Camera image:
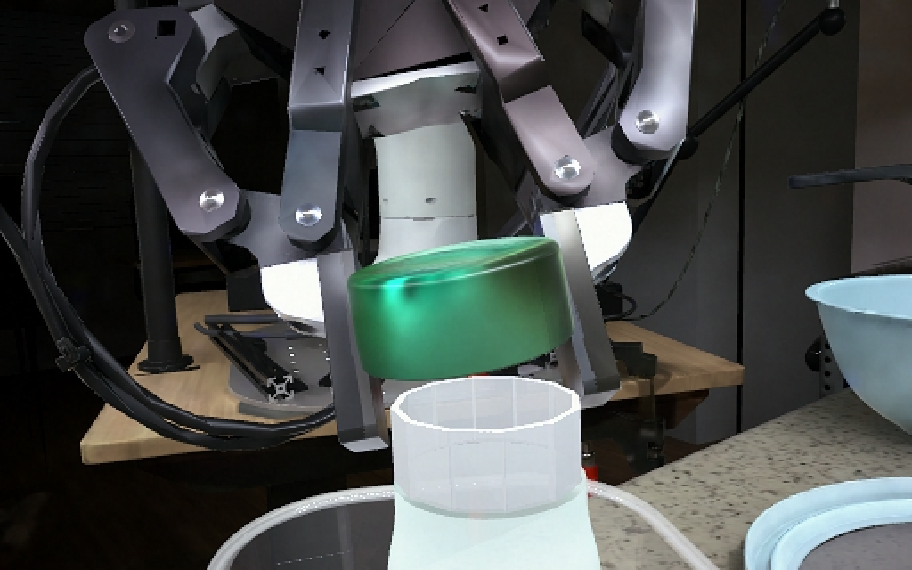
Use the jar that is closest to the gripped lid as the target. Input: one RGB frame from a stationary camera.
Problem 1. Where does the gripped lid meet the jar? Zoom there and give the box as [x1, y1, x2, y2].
[290, 120, 680, 510]
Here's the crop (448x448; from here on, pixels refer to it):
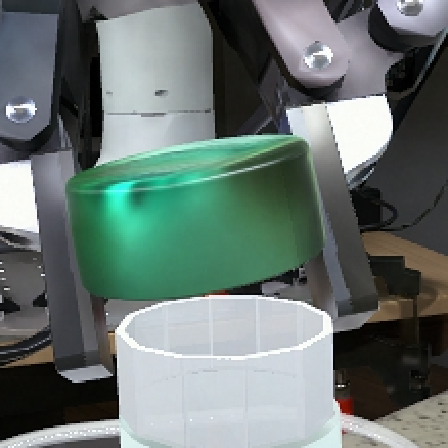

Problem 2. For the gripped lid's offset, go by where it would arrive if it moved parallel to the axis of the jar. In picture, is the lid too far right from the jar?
No

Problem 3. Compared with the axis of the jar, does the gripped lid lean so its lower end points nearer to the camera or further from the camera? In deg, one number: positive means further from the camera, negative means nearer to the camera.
+2

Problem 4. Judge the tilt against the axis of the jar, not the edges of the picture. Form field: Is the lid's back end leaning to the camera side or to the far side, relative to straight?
The back end leans 2° to the camera side.

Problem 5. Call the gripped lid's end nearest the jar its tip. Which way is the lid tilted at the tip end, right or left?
Right

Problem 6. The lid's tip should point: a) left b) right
a

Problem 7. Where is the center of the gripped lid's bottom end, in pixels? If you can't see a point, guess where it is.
(203, 259)

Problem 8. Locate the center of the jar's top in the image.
(224, 323)

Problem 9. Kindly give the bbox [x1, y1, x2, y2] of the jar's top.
[117, 295, 332, 359]

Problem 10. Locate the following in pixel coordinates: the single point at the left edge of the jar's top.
(117, 326)

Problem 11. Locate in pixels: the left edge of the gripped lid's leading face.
(80, 280)

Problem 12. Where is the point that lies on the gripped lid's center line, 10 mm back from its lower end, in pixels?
(192, 201)

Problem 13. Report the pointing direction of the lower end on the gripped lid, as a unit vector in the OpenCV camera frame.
[0.17, 0.97, 0.16]

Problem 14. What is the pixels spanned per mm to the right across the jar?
6.0

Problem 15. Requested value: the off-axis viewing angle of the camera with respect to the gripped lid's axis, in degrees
76

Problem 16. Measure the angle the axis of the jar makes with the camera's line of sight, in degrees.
73

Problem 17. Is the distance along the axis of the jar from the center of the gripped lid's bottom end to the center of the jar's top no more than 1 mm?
No

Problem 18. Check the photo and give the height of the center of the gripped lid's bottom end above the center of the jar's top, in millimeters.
10.4

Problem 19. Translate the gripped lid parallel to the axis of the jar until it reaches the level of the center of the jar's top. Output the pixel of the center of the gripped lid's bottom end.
(205, 319)

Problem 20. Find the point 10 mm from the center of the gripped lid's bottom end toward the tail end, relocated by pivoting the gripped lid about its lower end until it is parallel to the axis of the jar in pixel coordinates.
(200, 200)

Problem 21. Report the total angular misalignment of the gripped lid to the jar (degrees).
8
